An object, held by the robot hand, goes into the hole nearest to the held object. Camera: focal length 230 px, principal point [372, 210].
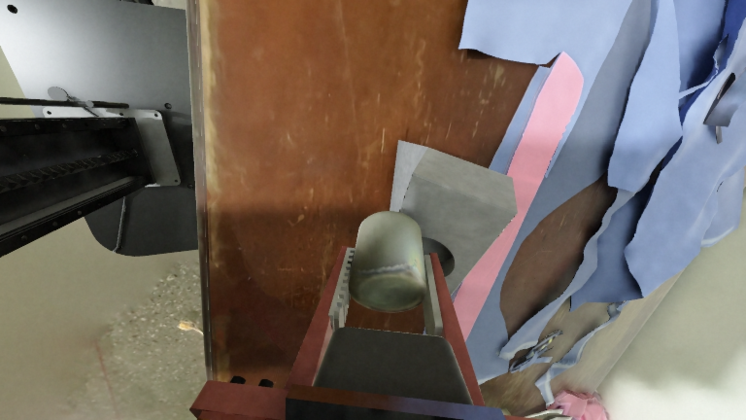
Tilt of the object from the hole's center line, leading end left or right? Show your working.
Leading end at [389, 233]
30 mm back along its center line: [387, 274]
If it were straight, that would be at [370, 269]
The difference has a component of 18.0 px right
At about 1.94 px/mm, that's 18.0 / 1.94 = 9.3 mm
Its tail end leans asin(9.3 / 30) = 18° that way, so its leading end points left
Final answer: Left
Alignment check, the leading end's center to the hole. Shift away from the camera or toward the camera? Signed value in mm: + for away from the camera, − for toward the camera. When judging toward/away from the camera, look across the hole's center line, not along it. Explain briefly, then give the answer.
Leading end at [389, 233], hole at [425, 258]
Gap along the axis ≈ 11.1 mm
Pushed straight in, it lands at [395, 223]
Its miss has a component of 21.3 px toward the camera
Scale that way ≈ 1.08 px/mm
Offset = 21.3 / 1.08 = 19.7 mm
Final answer: 19.7
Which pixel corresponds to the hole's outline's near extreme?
[434, 239]
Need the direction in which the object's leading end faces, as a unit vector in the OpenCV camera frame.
[0.09, -0.63, 0.77]
